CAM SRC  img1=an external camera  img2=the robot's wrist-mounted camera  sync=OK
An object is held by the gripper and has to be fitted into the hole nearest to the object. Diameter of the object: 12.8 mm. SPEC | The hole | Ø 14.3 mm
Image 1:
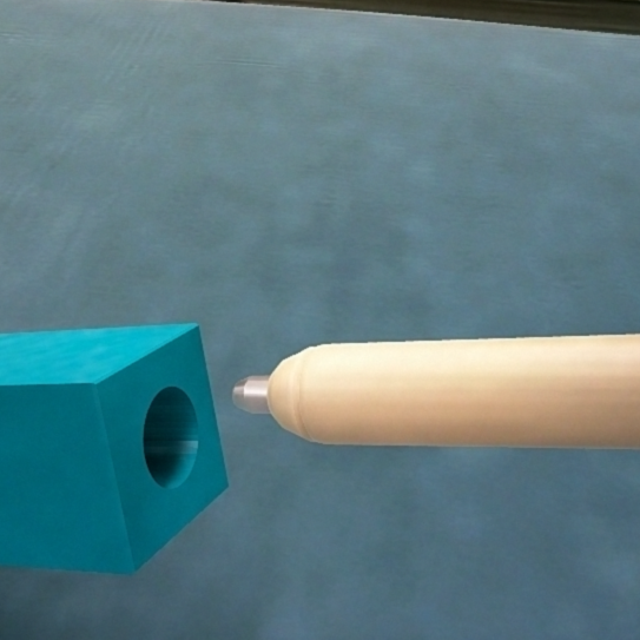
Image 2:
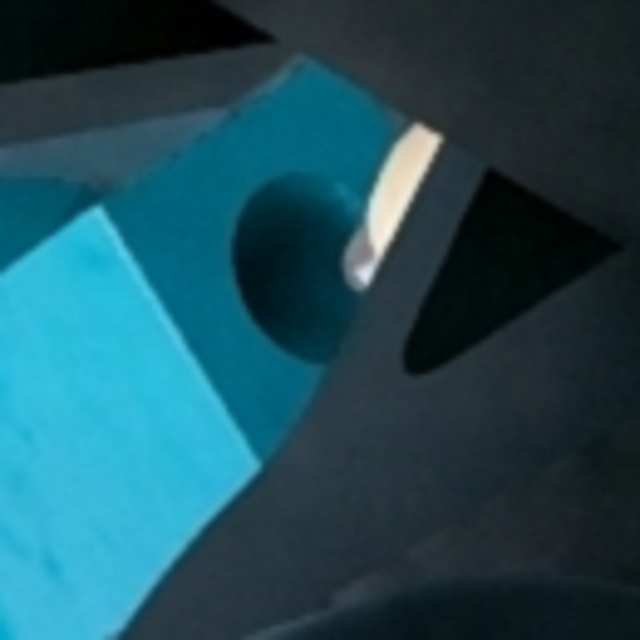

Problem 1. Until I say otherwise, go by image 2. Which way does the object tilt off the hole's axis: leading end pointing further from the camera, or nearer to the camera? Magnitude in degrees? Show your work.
Leading end at (360, 270)
10 mm back along its center line: (445, 220)
If it were straight, that would be at (444, 220)
The difference has a component of 1.0 px further from the camera
At about 11.73 px/mm, that's 1.0 / 11.73 = 0.1 mm
Its back end leans asin(0.1 / 10) = 1° that way, so its leading end points nearer to the camera
Answer: nearer, 1°

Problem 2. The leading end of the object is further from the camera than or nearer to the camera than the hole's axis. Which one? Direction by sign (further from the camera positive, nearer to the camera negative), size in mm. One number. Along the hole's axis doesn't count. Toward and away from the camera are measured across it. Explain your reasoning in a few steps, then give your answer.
Image 2: leading end at (360, 270), hole at (316, 266)
Image 1: leading end at (236, 394), hole at (172, 437)
Let g be the gap along the axis, d the offset away from image 2's camera, and s the offset downward in image 2
s ≈ 1.8 mm
In image 2 it looks 2.5 mm out along the axis: 0.61 g + 0.79 d - 0.01 s = 2.5
In image 1 it looks -5.7 mm across the axis (down is positive): 0.96 d + 0.29 s = -5.7
Solving: g = 12.5 mm, d = -6.5 mm
Answer: -6.5

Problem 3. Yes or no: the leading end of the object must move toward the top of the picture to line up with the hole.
yes
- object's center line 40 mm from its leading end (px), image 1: (535, 392)
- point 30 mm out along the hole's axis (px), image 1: (368, 437)
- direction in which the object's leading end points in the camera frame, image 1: [-0.90, 0.06, 0.44]
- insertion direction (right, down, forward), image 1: [-0.90, 0.07, 0.43]
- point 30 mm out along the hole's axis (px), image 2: (561, 117)
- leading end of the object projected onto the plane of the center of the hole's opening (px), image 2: (265, 326)
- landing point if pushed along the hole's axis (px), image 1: (158, 396)

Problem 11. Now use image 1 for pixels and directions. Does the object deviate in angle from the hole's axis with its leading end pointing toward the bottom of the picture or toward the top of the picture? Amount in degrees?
up, 1°

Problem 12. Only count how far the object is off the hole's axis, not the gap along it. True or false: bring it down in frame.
True

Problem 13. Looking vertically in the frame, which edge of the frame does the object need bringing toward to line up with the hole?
The bottom edge
